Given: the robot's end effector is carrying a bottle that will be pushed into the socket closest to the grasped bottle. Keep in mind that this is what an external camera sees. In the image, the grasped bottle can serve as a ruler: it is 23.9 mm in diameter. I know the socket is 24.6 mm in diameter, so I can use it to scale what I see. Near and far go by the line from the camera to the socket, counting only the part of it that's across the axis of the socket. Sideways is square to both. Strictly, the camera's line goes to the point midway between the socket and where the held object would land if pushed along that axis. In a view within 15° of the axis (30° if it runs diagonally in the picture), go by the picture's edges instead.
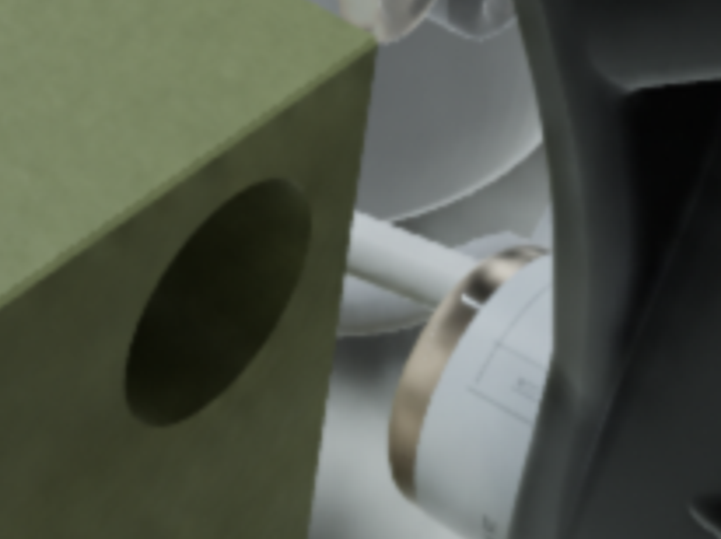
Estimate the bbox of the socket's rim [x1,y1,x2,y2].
[124, 178, 311, 427]

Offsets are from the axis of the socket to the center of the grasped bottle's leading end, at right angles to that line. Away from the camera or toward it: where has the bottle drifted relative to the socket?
Away from it

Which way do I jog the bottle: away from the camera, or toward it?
toward

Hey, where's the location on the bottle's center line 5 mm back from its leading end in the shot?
(517, 396)

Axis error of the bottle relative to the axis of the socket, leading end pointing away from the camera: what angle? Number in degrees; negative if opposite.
6

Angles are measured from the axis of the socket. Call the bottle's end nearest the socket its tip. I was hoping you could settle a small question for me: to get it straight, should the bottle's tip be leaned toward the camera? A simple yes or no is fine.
Yes

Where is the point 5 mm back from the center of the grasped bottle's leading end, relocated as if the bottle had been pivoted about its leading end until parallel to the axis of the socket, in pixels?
(518, 400)

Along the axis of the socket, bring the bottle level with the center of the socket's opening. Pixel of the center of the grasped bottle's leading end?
(278, 247)

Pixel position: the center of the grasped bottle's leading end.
(465, 367)

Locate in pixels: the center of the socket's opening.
(222, 303)

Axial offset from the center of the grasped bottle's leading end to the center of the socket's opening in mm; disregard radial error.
19.9 mm

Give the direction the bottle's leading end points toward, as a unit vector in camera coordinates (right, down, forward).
[-0.69, -0.33, 0.64]

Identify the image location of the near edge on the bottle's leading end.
(413, 330)
